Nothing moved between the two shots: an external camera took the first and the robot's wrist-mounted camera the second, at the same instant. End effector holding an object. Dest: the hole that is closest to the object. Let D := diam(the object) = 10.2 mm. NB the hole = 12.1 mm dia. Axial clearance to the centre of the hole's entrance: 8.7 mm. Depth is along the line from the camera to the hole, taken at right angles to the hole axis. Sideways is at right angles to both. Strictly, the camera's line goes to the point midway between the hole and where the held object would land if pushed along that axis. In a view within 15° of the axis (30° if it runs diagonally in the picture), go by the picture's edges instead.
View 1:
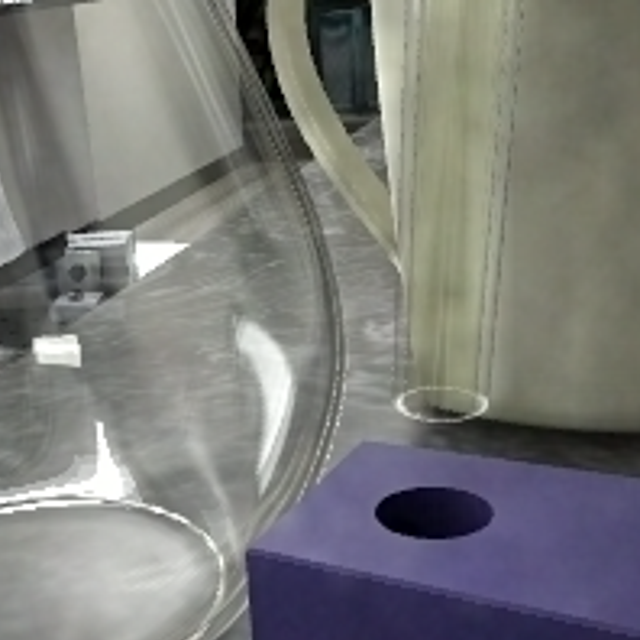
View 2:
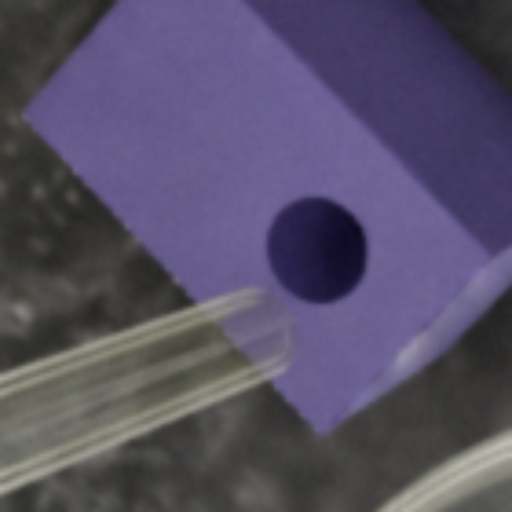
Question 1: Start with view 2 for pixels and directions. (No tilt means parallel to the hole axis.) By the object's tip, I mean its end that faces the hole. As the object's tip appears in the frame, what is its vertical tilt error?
Tip tilted down
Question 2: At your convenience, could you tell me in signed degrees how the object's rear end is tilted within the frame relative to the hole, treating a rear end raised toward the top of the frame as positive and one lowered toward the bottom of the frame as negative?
+3°
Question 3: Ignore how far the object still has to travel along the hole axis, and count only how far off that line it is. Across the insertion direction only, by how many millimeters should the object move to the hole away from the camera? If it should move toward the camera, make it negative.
-7.3 mm
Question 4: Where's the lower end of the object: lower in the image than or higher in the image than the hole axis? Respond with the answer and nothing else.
Lower
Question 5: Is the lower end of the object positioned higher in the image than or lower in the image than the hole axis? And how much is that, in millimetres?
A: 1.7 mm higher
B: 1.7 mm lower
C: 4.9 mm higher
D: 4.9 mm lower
D
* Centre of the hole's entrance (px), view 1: (433, 511)
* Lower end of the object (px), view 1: (439, 403)
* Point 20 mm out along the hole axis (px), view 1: (436, 328)
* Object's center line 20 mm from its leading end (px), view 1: (450, 219)
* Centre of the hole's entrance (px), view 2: (316, 250)
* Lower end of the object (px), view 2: (255, 333)
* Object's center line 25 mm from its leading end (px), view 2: (158, 371)
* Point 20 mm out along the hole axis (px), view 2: (248, 285)
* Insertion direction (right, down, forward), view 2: [0.39, -0.09, 0.92]
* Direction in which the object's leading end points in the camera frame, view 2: [0.40, -0.03, 0.92]
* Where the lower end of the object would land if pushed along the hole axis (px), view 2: (285, 317)
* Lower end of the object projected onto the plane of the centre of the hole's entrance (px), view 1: (437, 476)
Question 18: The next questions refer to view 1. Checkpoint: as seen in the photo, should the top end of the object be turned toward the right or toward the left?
left
